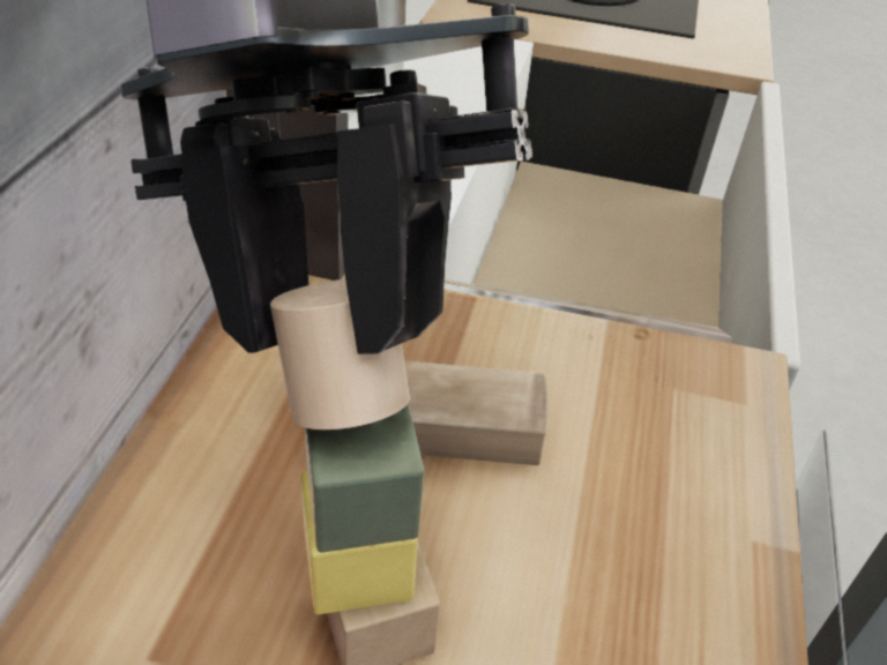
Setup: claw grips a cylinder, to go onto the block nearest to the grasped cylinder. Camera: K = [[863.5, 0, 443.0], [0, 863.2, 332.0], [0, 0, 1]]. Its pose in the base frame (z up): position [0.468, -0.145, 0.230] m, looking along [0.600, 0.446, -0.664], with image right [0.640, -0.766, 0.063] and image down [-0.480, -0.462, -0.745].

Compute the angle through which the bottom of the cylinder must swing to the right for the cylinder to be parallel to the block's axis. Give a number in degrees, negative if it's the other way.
-9
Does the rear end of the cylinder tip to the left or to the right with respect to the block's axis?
Left
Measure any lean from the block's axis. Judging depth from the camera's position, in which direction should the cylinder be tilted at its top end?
Toward the camera's position
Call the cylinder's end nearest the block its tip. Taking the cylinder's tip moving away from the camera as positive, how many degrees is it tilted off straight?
-27°
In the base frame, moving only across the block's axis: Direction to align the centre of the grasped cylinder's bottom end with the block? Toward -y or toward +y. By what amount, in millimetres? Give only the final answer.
-y, 3 mm
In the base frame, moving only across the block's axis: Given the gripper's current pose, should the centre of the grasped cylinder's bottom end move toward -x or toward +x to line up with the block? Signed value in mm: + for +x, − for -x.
1
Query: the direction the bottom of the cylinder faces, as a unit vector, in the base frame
[-0.21, -0.43, -0.88]
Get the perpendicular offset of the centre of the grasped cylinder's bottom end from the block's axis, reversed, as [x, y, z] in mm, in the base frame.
[0.8, -2.9, 0.0]
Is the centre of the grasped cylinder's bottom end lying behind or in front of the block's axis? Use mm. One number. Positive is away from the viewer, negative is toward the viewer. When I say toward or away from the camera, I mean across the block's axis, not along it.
1
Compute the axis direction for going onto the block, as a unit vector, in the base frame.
[0.00, 0.00, -1.00]
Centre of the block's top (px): [362, 433]
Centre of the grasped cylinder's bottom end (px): [351, 406]
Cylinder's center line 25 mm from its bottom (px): [333, 306]
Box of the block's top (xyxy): [302, 387, 425, 485]
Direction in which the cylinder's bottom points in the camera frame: [0.14, 0.96, 0.26]
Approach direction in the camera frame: [-0.06, 0.75, 0.66]
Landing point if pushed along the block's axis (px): [351, 429]
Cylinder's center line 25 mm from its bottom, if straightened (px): [350, 328]
